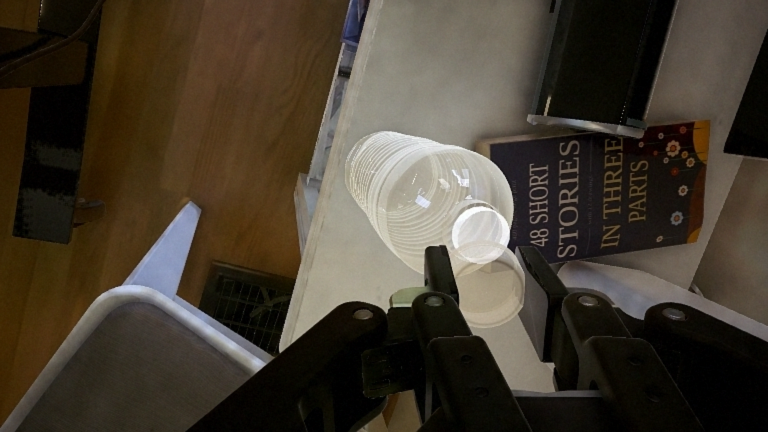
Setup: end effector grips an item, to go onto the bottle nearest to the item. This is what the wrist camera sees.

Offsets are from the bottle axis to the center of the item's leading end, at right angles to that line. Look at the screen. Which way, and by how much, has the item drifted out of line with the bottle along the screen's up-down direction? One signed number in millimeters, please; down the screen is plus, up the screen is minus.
+7.1 mm
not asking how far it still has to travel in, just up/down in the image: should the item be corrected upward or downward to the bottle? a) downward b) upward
b
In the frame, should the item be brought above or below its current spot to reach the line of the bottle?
Above
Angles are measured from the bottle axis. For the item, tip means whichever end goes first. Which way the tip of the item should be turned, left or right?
It should be turned to the left.
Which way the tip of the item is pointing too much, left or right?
It points too much to the right.
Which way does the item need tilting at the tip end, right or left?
Left
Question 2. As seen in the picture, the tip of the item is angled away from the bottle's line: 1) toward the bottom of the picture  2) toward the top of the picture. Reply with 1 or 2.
2
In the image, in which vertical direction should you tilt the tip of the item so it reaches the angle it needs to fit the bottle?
Down
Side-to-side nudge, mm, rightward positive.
10.8 mm
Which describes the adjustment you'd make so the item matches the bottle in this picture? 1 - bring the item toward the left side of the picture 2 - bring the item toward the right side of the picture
2
